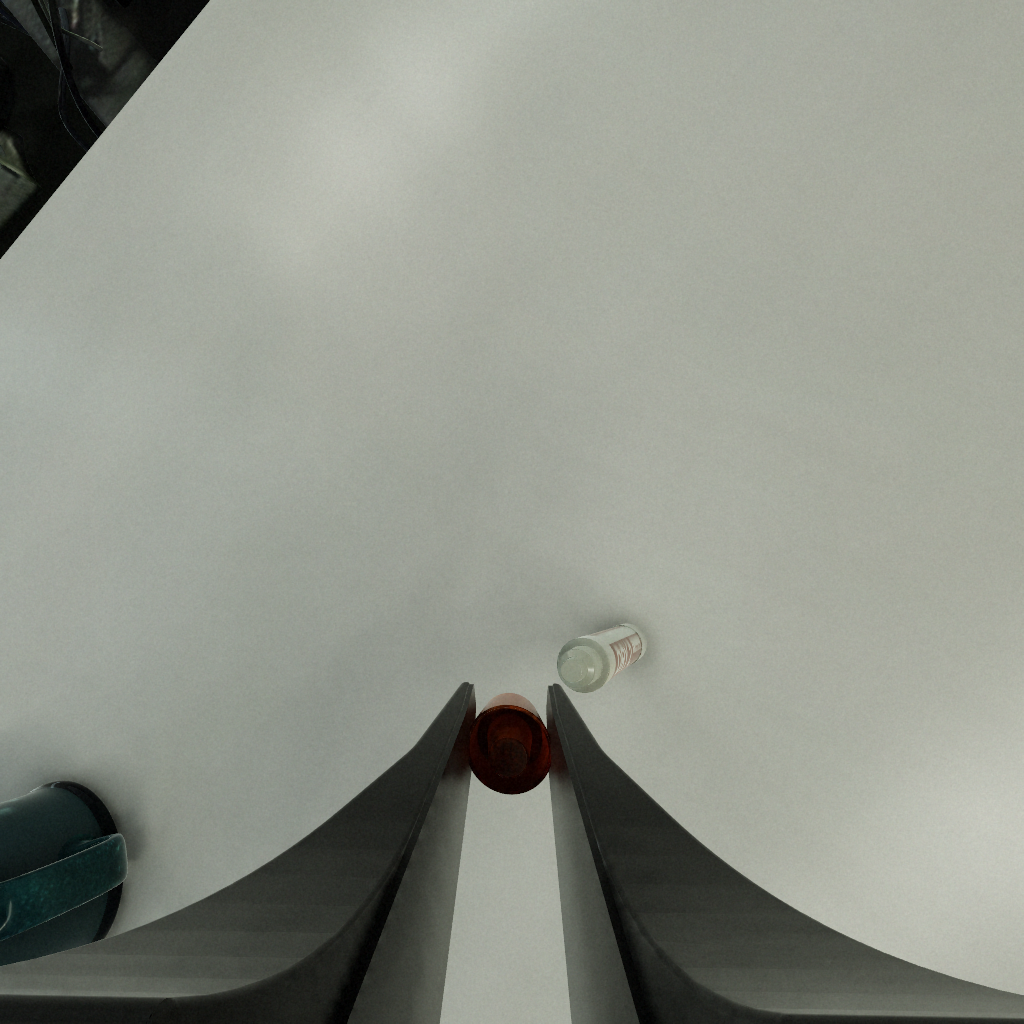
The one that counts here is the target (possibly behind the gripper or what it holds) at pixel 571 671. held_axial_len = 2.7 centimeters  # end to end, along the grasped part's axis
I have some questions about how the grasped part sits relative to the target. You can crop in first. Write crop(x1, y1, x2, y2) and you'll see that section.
crop(430, 610, 620, 800)
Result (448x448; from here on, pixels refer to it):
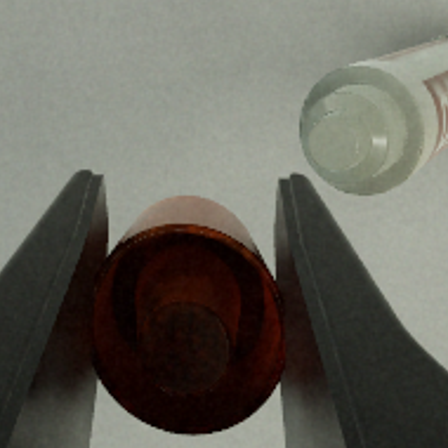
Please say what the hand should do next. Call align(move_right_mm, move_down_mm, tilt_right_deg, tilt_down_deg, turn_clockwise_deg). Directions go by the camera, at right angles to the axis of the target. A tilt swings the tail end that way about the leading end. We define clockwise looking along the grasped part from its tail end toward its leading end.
align(9.6, -9.5, -14, -4, 0)
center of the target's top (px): x=332, y=145
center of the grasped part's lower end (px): x=190, y=264
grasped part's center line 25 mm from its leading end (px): x=169, y=349
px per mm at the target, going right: 7.9
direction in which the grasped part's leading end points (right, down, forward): [0.07, 0.07, 1.00]
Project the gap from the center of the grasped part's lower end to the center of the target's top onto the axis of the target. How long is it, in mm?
Can't tell exactly when looking along the axis: probably 16 to 34 mm. A look from the side would settle it.
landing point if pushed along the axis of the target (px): x=258, y=220
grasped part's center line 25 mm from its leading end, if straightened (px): x=102, y=323
